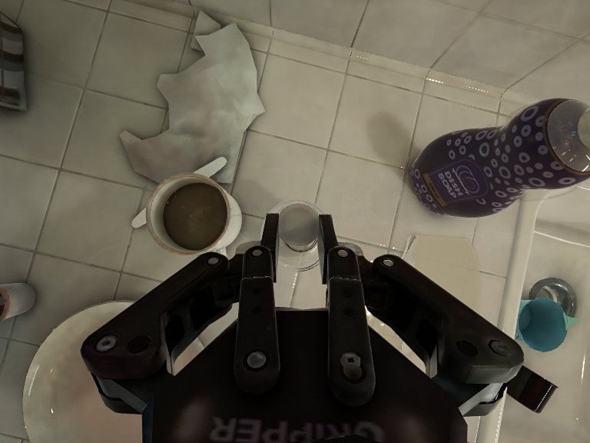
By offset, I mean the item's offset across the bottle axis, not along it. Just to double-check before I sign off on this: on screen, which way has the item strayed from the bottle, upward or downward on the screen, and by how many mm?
Upward, 6.3 mm
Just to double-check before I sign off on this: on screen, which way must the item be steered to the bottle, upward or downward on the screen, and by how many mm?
Downward, 6.3 mm
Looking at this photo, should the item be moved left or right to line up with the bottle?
It should be moved right.
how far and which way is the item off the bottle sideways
4.0 mm left
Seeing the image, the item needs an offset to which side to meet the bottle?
The right
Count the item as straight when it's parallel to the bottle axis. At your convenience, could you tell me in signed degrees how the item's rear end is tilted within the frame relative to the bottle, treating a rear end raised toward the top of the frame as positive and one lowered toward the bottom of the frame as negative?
-12°
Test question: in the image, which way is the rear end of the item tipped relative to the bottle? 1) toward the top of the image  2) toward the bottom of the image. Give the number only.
2
